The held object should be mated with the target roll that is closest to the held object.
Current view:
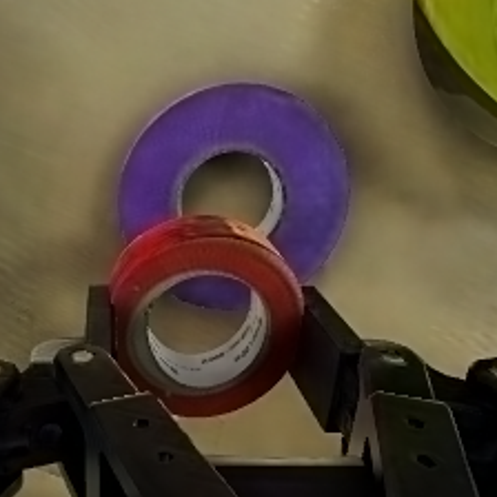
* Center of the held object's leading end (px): (195, 304)
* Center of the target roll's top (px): (232, 203)
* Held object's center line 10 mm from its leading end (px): (201, 321)
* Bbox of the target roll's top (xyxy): [118, 82, 350, 310]

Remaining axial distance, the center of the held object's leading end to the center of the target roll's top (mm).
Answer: Unclear when looking along the axis: about 29 to 50 mm. A side view would settle it.
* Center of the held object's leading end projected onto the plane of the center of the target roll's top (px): (189, 266)

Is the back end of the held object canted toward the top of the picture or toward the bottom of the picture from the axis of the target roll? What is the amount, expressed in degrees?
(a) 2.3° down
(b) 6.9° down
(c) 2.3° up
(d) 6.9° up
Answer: b

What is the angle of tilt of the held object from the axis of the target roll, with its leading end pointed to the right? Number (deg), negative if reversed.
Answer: -6.2

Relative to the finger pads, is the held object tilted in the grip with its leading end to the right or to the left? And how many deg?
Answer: 0.2° right

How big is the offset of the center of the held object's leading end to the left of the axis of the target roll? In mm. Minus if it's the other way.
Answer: 12.3

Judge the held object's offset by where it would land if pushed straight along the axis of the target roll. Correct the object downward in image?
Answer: No
